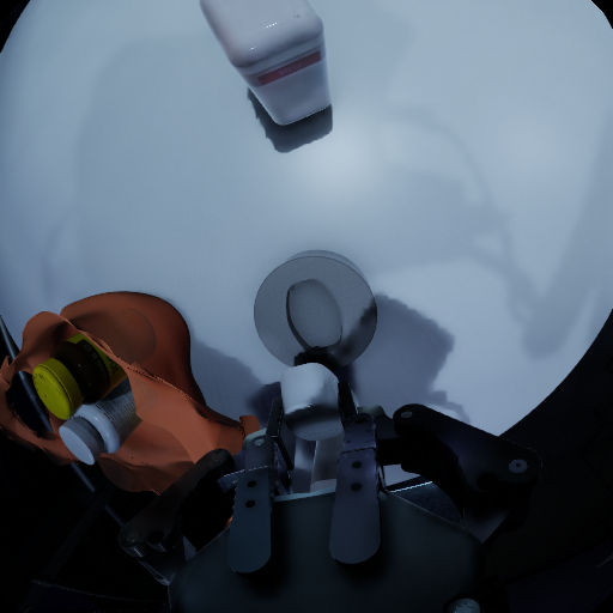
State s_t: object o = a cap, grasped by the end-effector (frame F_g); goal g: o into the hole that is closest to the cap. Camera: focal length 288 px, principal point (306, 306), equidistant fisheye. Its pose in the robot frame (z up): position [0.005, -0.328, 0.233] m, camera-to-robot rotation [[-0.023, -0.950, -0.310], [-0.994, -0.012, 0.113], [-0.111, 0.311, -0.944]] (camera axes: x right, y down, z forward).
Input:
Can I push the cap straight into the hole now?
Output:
No. Tilt the cap's tail end 17 degrees left and 22 degrees closer to the camera, pivoting on its leading end. Move the cap 5.9 mm left and 26.6 mm closer to the camera. Then slide it straight in.
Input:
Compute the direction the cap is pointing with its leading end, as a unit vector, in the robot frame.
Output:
[0.41, 0.22, -0.88]
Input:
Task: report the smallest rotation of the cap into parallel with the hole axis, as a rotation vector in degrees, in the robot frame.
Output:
[-13, 25, 0]
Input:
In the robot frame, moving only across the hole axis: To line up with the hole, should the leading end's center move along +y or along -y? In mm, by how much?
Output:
0.7 mm +y
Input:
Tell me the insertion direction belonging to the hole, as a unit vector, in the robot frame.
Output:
[0.00, 0.00, -1.00]
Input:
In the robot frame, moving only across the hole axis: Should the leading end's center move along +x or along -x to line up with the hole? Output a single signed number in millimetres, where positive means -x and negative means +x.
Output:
-27.3
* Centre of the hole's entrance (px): (314, 318)
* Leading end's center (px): (310, 388)
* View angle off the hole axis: 21 degrees
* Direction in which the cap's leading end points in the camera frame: [-0.13, -0.67, 0.73]
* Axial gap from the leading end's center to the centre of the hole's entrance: 34.0 mm
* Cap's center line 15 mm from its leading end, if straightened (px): (307, 405)
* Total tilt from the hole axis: 28 degrees
